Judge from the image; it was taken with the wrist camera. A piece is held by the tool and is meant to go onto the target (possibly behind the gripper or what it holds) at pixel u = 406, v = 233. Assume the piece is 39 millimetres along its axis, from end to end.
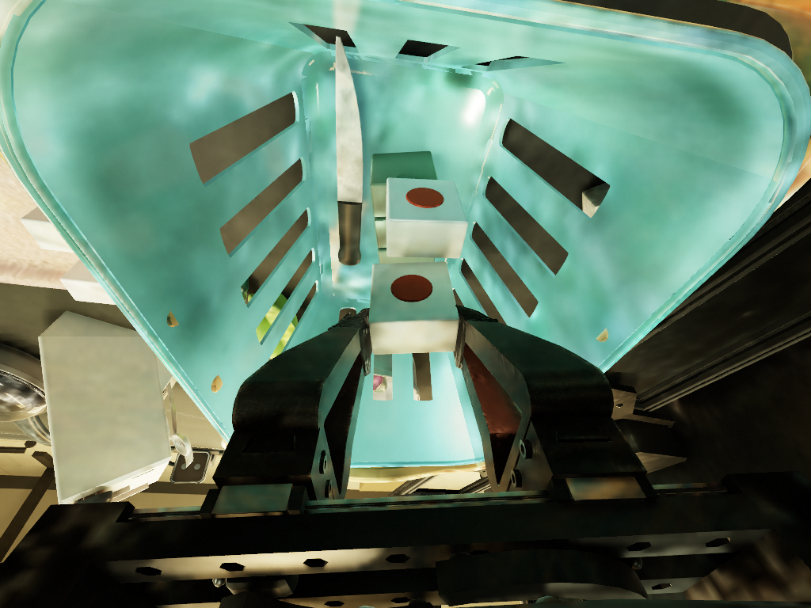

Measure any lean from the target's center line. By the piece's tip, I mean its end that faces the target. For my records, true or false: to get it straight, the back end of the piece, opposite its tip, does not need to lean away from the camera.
False

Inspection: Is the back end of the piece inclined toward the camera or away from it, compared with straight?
The back end is inclined 4° toward the camera.

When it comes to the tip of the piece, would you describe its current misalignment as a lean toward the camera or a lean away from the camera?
Away

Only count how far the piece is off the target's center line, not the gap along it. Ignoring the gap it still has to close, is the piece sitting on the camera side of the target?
Yes
